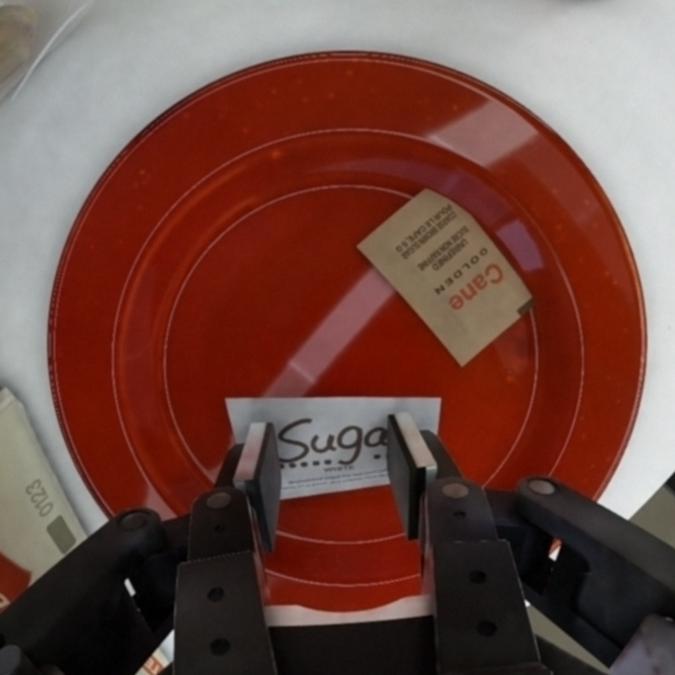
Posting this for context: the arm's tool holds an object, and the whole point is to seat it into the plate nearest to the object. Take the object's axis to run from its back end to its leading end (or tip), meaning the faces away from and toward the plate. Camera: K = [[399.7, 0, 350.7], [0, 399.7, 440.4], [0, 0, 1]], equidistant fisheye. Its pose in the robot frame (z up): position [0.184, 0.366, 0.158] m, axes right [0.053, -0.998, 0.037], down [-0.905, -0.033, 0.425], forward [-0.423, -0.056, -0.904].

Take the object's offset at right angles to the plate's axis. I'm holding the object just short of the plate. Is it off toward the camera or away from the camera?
It's off away from the camera.
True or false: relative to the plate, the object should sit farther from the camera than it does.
False
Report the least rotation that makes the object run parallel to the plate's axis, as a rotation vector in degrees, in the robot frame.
[-2, 12, 0]
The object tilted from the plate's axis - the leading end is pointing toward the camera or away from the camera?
Toward
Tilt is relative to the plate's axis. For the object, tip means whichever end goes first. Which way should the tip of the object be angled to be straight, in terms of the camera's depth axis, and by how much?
Away from the camera, 12.5°
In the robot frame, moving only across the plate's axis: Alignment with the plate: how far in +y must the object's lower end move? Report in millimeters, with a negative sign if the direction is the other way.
-1.6
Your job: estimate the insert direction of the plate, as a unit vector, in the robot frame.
[0.00, 0.00, -1.00]
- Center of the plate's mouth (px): (340, 393)
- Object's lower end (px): (335, 446)
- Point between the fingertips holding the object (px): (333, 441)
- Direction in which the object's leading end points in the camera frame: [-0.05, -0.61, 0.79]
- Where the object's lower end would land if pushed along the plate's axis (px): (335, 420)
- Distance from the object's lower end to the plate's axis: 10.7 mm
